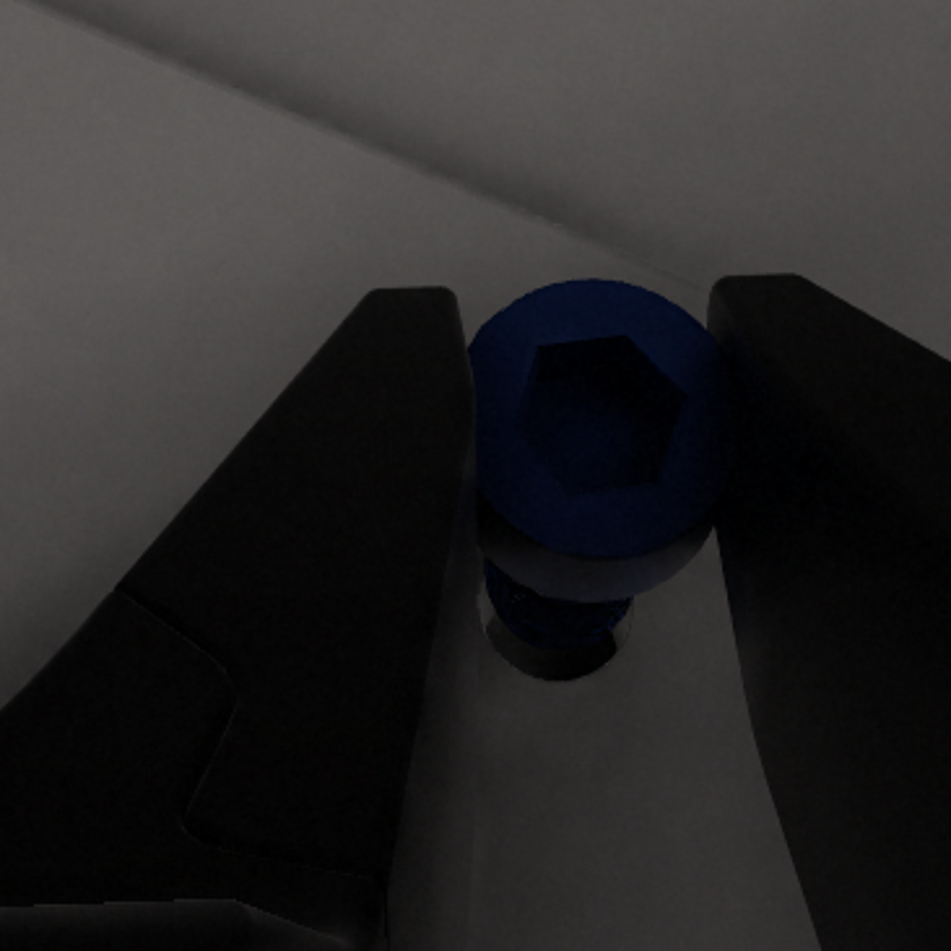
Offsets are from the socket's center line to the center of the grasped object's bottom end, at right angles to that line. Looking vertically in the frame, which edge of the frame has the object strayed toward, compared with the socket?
The bottom edge
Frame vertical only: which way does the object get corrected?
Toward the top
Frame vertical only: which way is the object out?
Toward the bottom
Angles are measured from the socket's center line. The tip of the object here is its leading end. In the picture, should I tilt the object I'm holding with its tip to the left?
No
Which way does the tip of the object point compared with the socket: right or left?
Left
